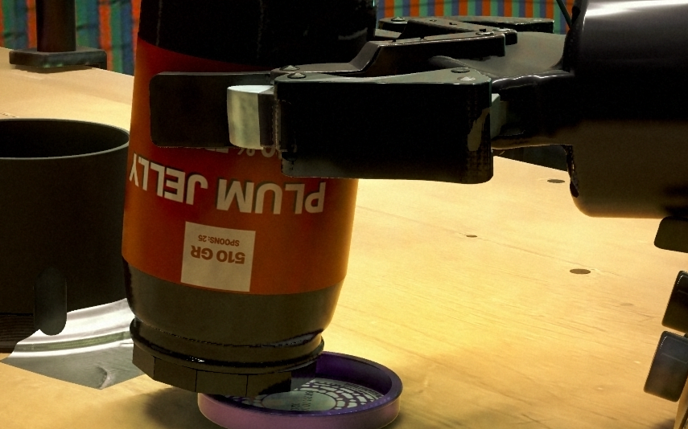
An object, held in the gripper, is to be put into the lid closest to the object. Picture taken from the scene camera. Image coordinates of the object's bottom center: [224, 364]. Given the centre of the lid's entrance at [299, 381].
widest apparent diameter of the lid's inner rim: 185 px
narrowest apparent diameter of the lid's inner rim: 59 px
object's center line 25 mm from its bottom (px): [232, 290]
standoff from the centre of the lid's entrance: 5.6 mm
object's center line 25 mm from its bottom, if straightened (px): [225, 289]
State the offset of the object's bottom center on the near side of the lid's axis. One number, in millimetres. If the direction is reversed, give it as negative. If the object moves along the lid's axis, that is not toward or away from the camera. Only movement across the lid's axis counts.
0.3
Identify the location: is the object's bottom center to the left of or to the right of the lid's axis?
left
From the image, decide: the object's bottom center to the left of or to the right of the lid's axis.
left
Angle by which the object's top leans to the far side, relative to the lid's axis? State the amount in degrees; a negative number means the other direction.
-1
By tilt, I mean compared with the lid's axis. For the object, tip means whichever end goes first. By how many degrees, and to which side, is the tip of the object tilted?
5° to the left
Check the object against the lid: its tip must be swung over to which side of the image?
Right
